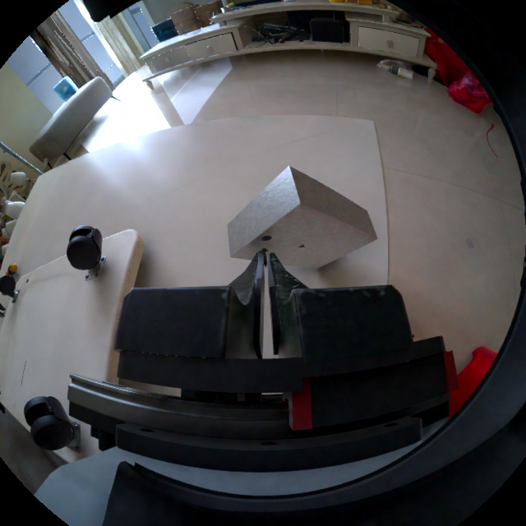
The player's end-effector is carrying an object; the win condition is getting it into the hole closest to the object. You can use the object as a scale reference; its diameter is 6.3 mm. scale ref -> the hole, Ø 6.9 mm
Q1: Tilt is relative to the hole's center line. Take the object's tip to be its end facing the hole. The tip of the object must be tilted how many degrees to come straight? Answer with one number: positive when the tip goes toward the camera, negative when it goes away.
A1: -12°
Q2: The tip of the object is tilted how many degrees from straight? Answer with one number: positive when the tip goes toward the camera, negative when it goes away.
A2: +12°
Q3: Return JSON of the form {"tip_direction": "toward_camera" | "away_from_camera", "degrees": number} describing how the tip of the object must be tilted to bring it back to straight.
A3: {"tip_direction": "away_from_camera", "degrees": 12}
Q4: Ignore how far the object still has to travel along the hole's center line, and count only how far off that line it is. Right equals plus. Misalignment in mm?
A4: -3.4 mm
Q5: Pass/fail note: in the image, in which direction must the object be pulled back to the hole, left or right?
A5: Right
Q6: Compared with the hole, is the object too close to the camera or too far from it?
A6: Too far
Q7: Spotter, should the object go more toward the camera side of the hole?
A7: Yes
